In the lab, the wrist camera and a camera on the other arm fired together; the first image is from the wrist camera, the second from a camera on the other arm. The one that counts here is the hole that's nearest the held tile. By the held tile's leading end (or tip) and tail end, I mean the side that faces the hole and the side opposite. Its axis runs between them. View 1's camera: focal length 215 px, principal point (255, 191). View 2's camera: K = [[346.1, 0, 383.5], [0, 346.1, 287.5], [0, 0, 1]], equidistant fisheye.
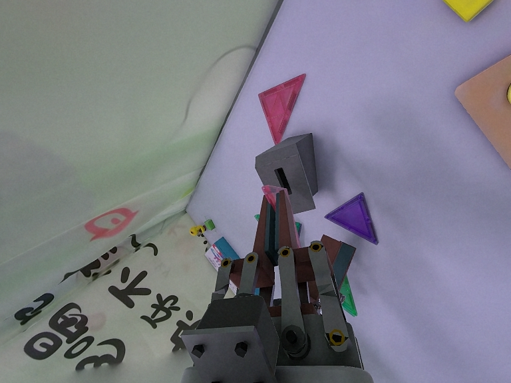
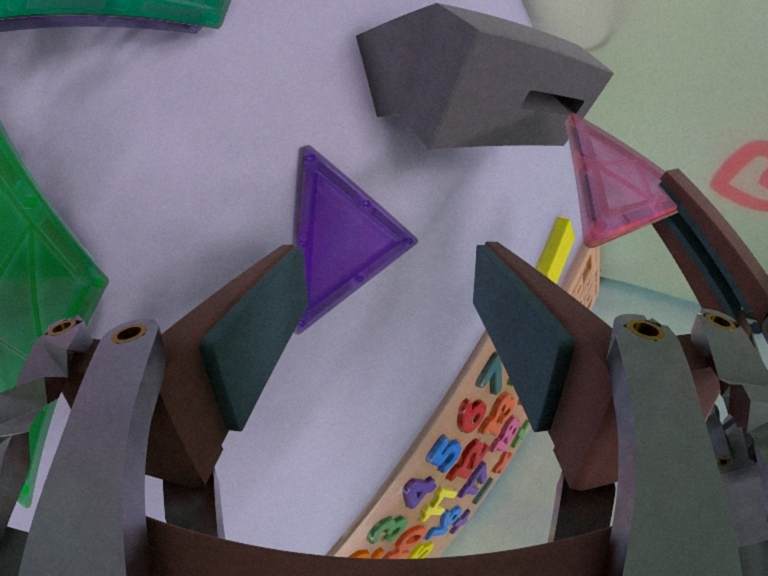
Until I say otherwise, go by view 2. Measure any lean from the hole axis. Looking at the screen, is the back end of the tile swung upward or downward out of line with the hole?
upward

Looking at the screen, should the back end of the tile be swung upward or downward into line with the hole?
downward

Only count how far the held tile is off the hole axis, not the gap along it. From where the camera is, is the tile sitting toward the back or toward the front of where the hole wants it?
front

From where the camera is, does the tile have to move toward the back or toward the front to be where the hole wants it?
back
